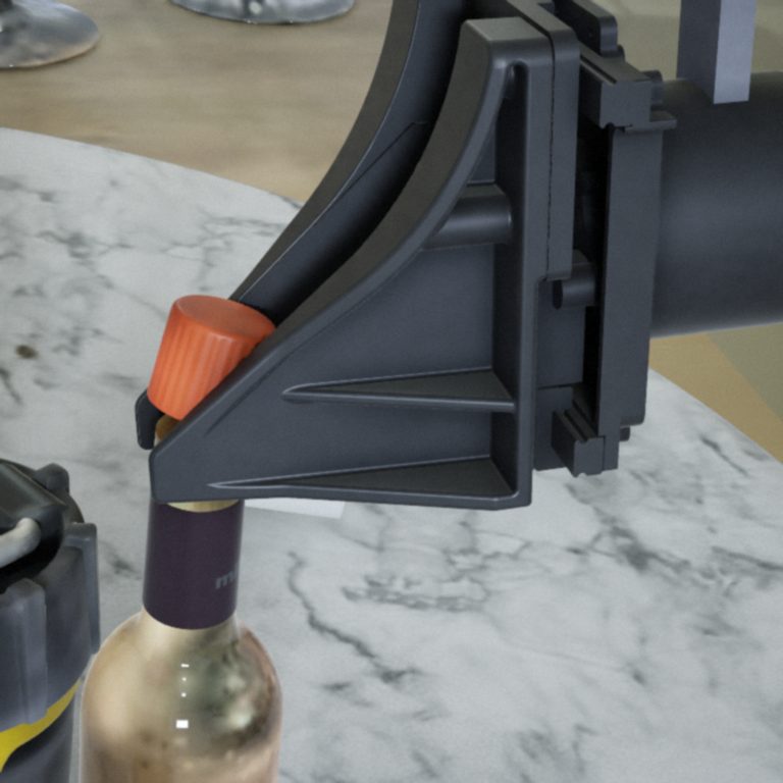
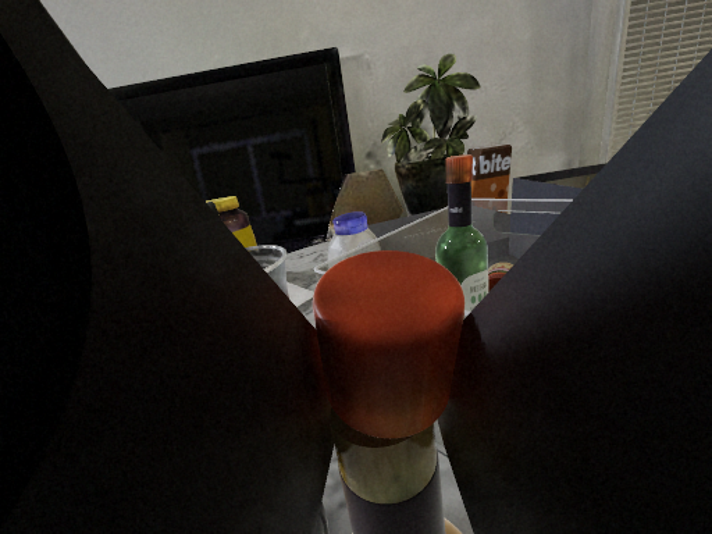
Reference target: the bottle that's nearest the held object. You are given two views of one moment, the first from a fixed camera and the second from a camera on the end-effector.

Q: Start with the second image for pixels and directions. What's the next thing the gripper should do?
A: Tilt the held object's tail end 5 degrees left and 13 degrees farther from the camera, pivoting on its lower end. Move the held object 2.3 mm left. Then guide it straight on.
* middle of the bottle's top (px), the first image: (202, 430)
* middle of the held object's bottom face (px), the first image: (199, 405)
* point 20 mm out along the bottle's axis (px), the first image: (208, 351)
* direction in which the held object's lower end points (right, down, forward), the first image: [-0.29, 0.90, 0.34]
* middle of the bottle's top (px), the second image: (378, 400)
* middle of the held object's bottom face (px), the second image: (386, 377)
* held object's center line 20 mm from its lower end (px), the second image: (387, 296)
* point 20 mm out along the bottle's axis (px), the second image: (363, 312)
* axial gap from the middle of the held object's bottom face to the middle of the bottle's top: 5.0 mm
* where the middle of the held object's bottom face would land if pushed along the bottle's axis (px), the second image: (389, 397)
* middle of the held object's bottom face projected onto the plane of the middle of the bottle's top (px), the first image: (198, 425)
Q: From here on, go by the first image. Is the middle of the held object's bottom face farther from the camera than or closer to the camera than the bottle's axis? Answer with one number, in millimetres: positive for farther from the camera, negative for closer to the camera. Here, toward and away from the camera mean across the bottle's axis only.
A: 2.1
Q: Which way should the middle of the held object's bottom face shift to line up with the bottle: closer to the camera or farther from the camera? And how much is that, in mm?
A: closer, 2.1 mm
